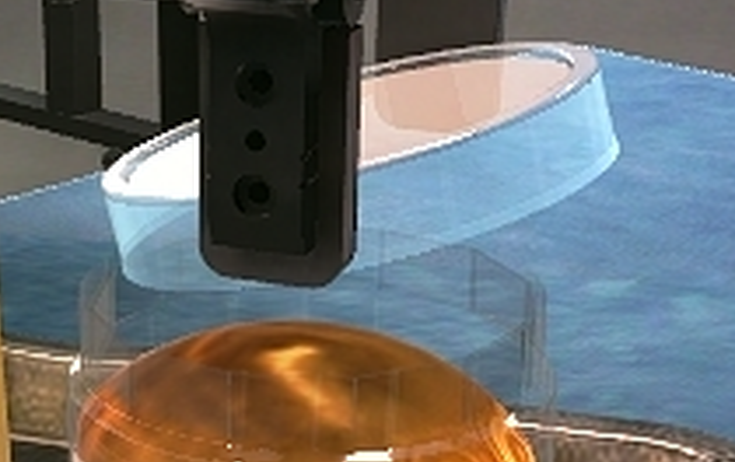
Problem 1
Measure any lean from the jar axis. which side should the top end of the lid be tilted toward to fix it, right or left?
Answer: right
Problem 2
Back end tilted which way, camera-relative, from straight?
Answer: Away from the camera.
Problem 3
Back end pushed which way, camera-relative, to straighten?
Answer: Toward the camera.
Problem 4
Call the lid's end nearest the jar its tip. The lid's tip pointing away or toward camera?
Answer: toward
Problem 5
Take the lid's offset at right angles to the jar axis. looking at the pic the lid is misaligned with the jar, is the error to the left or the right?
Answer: to the right
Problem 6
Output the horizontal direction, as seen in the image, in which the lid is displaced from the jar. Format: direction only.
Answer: right
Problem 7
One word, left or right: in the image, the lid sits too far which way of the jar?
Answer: right
